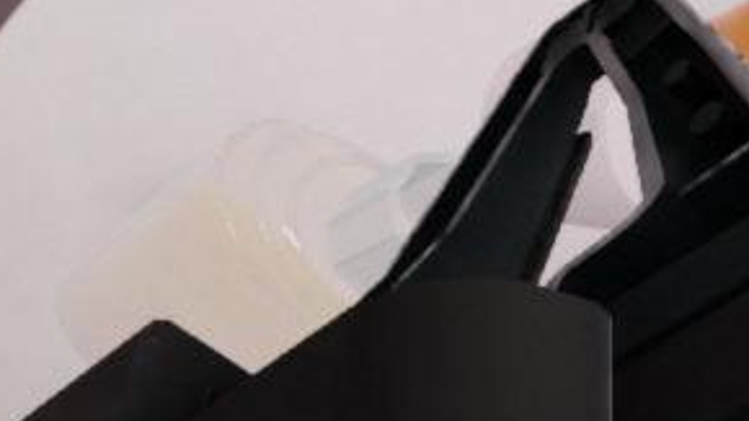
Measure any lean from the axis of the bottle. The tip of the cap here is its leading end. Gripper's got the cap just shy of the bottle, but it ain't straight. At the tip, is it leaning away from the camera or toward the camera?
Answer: Away
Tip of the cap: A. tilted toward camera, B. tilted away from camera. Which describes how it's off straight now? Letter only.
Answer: B
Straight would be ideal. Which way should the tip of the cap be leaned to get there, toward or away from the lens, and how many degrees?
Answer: Toward the lens, 10°
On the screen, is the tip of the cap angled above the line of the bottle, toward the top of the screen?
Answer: Yes
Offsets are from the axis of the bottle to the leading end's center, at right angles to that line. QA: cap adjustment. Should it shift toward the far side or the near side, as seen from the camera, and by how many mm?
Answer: Far side, 4.7 mm
